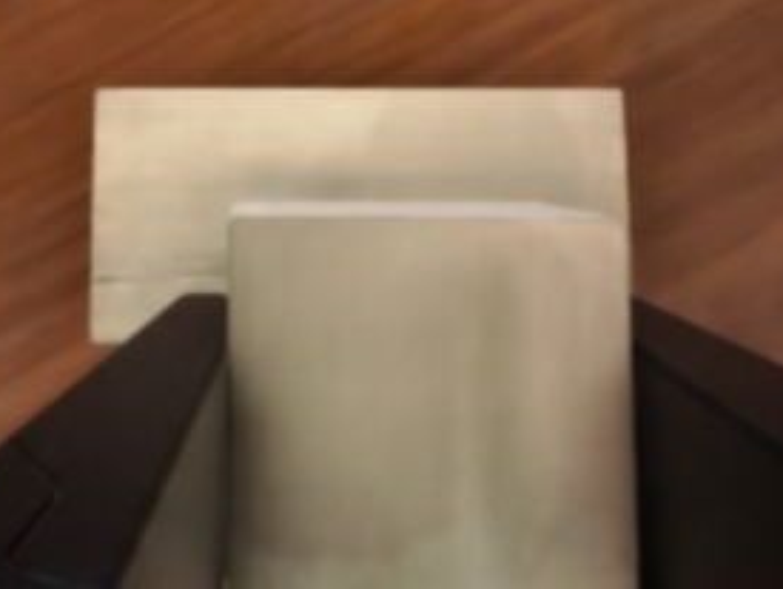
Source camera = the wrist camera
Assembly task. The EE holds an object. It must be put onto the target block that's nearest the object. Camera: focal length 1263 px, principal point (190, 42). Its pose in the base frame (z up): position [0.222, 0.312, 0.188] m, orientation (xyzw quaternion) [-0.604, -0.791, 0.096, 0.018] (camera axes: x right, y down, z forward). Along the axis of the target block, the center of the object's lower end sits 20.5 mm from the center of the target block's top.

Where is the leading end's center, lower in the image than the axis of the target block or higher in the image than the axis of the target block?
Lower
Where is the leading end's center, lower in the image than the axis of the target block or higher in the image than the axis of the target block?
Lower
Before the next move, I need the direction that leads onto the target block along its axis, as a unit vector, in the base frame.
[0.00, 0.00, -1.00]
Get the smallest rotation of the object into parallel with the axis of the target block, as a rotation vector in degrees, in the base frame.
[4, -4, 0]
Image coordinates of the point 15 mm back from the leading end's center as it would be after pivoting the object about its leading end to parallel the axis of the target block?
(398, 369)
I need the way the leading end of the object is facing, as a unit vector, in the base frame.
[-0.07, -0.06, -1.00]
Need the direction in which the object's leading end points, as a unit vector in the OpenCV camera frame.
[0.05, 0.09, 0.99]
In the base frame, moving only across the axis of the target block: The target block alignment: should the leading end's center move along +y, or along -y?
-y
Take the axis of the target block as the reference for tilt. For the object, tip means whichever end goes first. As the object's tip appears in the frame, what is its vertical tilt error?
Tip tilted up
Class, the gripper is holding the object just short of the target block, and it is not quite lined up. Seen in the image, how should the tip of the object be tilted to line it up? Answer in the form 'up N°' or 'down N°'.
down 5.0°
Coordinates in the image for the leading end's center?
(387, 356)
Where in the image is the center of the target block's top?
(355, 215)
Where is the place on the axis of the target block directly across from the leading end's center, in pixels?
(364, 206)
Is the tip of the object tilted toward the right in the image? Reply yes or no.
no
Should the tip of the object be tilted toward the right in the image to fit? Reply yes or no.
yes
